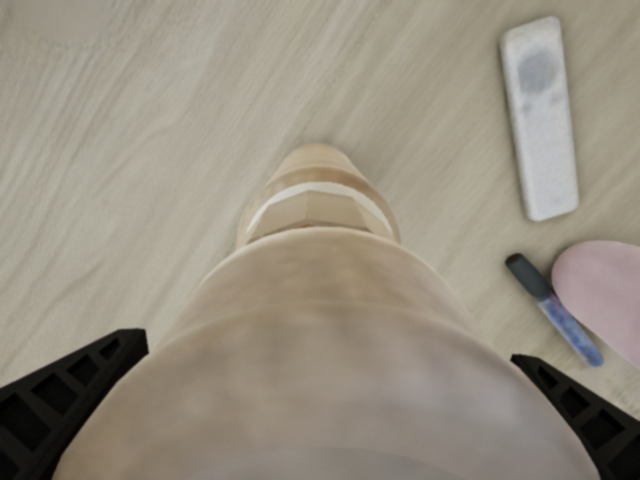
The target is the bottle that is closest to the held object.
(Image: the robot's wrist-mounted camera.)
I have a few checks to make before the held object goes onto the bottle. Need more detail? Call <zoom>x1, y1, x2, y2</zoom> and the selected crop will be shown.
<zoom>90, 90, 480, 480</zoom>
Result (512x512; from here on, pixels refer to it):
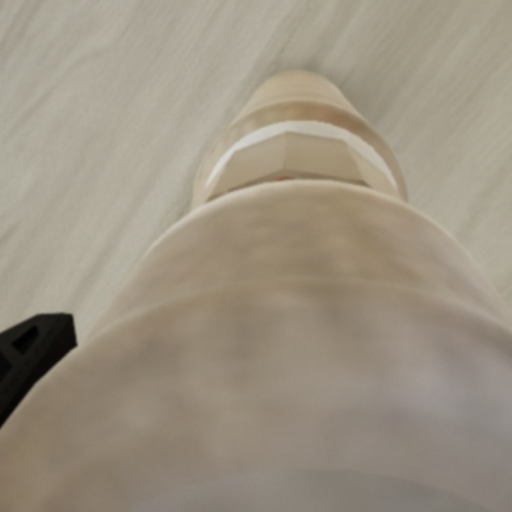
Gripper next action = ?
It's lined up and straight, so guide it straight on.
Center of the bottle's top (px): [299, 306]
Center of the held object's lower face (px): [306, 360]
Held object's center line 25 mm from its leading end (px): [307, 490]
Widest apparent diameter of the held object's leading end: 381 px
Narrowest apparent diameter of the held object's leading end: 324 px
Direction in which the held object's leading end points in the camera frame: [0.00, -0.30, 0.95]
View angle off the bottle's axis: 31°
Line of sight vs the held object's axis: 36°
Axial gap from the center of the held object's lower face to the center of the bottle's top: 17.3 mm
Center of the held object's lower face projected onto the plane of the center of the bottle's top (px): [304, 306]
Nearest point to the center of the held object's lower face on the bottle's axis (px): [300, 359]
